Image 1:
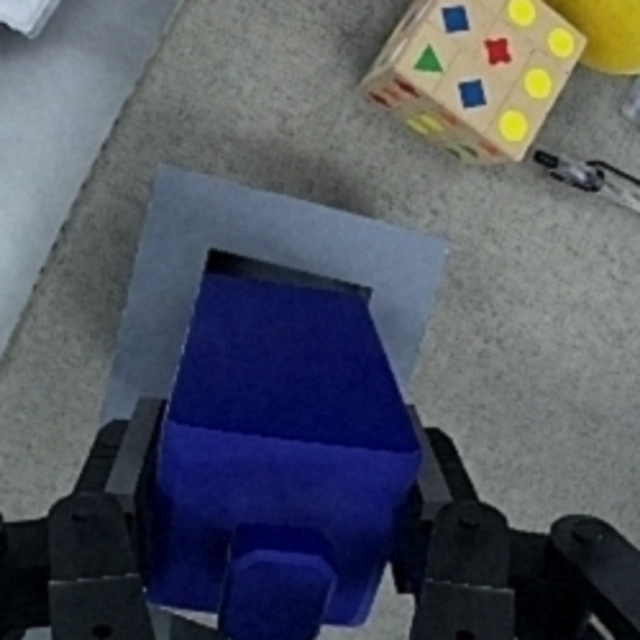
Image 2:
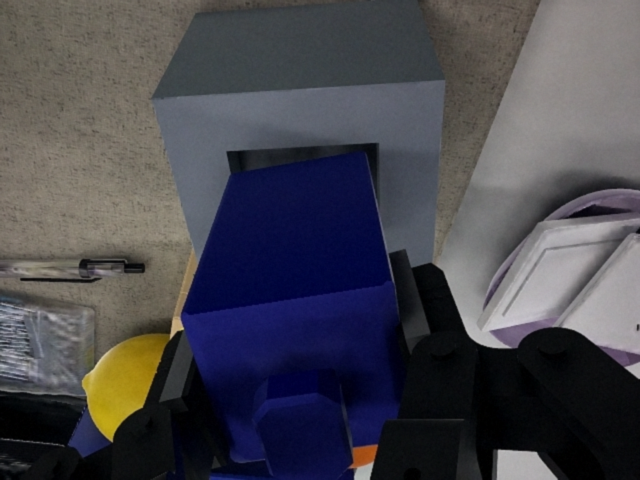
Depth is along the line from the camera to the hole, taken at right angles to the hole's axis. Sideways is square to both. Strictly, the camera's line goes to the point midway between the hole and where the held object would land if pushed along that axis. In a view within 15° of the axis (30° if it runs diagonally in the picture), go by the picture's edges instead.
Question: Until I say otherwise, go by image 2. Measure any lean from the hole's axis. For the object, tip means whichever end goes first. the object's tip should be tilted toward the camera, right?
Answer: yes

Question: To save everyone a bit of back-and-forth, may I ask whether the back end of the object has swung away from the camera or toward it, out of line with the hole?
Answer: Toward

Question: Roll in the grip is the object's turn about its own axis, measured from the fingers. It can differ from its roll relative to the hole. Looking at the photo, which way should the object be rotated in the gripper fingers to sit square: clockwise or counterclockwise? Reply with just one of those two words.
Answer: counterclockwise

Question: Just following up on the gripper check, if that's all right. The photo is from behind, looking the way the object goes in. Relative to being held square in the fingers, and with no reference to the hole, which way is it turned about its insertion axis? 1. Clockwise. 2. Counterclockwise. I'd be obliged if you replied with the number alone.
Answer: 1

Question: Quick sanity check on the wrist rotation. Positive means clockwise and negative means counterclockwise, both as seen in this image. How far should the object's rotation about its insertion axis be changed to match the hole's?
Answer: 6°

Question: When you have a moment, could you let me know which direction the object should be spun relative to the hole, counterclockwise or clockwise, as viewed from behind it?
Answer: Clockwise
